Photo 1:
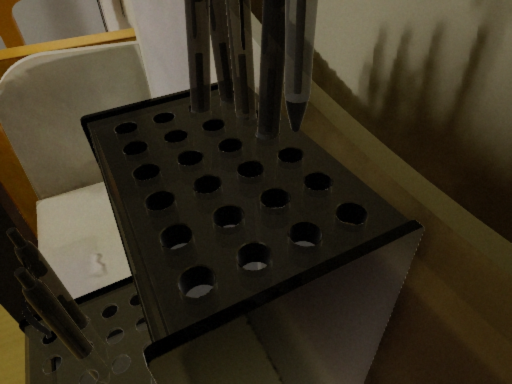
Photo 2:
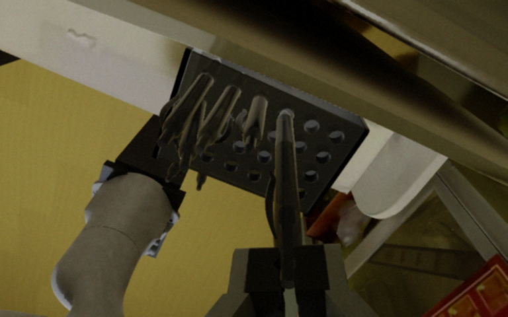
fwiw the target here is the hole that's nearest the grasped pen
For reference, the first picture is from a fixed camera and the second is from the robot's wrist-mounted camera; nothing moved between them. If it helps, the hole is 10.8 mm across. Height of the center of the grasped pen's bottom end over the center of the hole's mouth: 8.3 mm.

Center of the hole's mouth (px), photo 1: (290, 154)
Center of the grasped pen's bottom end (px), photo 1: (295, 130)
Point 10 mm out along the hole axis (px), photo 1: (291, 134)
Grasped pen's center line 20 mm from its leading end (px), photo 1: (297, 85)
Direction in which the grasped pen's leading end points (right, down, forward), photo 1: [0.03, 0.77, 0.64]
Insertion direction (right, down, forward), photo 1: [0.03, 0.75, 0.66]
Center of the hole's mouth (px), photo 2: (286, 115)
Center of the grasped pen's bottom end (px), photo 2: (284, 112)
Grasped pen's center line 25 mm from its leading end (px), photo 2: (284, 127)
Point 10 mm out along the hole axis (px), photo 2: (286, 121)
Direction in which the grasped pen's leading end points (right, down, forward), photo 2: [0.07, -0.49, 0.87]
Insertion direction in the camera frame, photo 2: [0.06, -0.50, 0.86]
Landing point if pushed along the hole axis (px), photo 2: (284, 107)
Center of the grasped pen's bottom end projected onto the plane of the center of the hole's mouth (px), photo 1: (294, 147)

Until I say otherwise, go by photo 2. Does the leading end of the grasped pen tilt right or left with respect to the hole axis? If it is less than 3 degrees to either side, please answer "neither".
neither

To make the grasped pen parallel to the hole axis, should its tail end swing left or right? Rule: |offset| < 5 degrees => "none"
none

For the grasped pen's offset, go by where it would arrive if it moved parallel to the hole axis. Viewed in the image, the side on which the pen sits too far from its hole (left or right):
Left

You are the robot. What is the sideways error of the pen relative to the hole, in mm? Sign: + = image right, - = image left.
-1 mm

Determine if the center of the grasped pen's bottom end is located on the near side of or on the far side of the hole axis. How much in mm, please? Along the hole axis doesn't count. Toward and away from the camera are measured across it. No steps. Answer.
6 mm to the near side

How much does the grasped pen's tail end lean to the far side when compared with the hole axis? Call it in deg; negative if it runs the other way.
-1.1

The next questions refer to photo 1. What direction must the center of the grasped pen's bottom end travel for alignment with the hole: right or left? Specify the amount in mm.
2 mm left

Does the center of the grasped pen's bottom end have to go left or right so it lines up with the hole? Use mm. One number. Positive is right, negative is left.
-2
